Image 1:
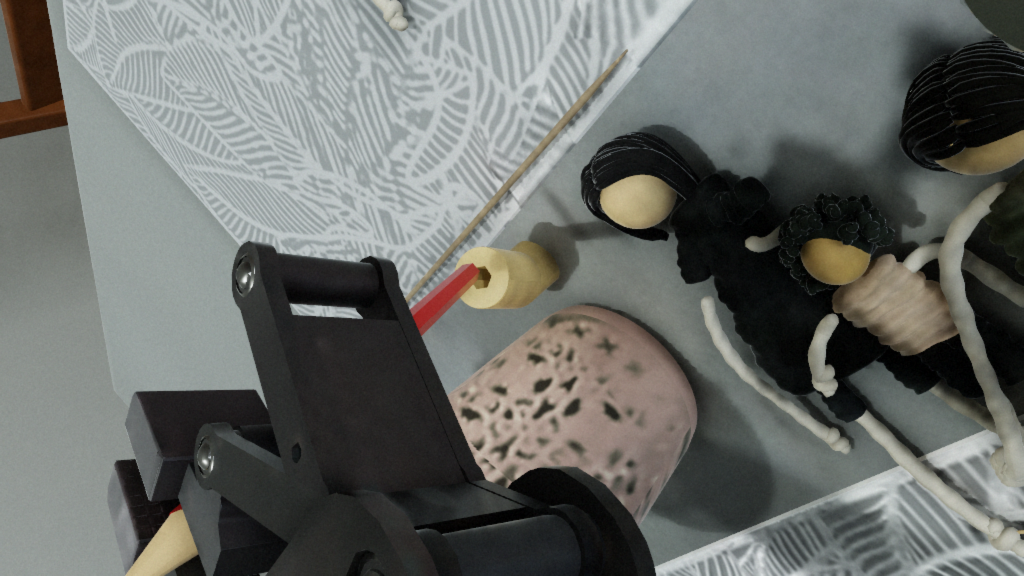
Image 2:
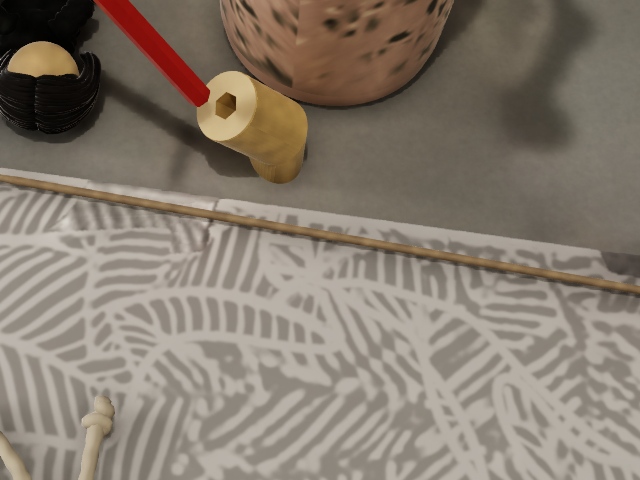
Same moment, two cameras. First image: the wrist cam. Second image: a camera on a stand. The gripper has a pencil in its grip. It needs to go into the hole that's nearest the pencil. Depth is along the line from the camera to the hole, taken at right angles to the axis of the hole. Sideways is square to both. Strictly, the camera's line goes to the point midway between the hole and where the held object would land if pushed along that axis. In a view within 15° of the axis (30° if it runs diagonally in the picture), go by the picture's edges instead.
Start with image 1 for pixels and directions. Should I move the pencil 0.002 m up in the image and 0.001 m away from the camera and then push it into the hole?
Not yet. That move goes the wrong way. Tilt the pencil's tail end 14.6 degrees up in the image and 14.5 degrees away from the camera, pivoting on its leading end. Move the pencil 0.002 m down in the image and 0.001 m away from the camera. Then push it straight in.

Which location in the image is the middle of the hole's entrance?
[480, 277]

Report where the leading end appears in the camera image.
[470, 272]

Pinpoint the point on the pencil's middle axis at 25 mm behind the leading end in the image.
[450, 290]

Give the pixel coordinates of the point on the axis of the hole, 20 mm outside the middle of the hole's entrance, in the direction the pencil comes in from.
[453, 275]

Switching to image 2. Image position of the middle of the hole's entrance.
[225, 105]

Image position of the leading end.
[201, 98]

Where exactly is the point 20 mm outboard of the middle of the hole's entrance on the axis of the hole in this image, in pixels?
[186, 85]

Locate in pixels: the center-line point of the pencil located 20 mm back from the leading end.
[162, 56]

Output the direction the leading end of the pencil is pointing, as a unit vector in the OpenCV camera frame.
[0.49, 0.53, 0.70]

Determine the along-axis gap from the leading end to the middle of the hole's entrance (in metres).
0.010 m

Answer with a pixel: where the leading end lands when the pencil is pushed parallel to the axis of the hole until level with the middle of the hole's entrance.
[221, 108]

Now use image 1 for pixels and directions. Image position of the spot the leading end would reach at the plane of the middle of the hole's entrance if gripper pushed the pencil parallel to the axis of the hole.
[483, 273]

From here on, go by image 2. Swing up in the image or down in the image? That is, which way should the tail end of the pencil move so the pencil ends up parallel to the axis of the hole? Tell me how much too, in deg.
Down, 17.1 degrees

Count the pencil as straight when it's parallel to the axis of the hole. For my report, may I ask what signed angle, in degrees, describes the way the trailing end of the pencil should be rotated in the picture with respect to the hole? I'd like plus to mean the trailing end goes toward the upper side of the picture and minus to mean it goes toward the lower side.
-17.1°
